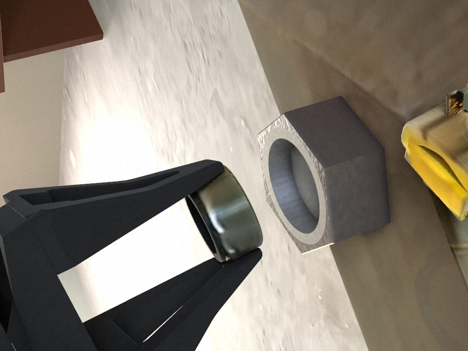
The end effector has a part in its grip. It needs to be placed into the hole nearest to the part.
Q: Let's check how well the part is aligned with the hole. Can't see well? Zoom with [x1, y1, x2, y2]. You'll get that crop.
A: [140, 90, 340, 290]
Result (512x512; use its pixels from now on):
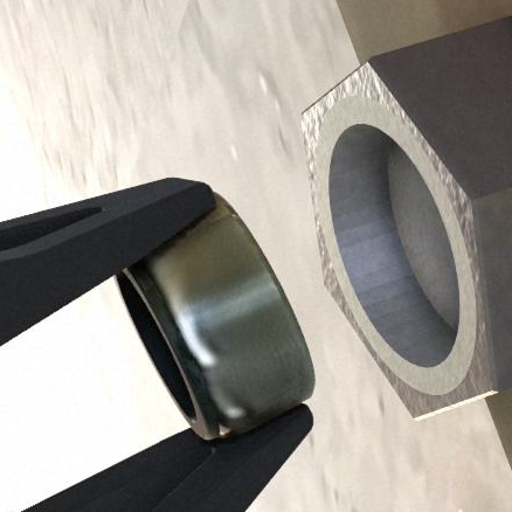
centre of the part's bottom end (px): (261, 290)
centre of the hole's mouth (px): (391, 246)
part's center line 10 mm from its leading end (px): (202, 320)
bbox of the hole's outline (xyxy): [328, 123, 459, 367]
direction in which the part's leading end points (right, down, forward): [0.88, -0.44, 0.18]
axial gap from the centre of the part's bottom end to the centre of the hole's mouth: 17.8 mm
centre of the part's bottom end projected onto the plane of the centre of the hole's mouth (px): (363, 256)
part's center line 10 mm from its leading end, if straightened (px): (201, 310)
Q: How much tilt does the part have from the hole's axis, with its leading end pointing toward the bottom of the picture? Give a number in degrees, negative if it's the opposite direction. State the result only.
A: -9
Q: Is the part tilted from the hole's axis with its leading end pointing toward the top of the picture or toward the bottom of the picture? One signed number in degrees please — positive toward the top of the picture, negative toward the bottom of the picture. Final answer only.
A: 9
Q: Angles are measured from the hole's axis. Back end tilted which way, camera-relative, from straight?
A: Away from the camera.
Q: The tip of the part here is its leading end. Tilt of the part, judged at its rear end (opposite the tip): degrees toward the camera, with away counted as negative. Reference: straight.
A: -11°
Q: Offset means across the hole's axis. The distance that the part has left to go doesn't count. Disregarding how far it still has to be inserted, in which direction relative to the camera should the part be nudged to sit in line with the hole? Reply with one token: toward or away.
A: toward
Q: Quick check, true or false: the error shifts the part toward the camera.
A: False
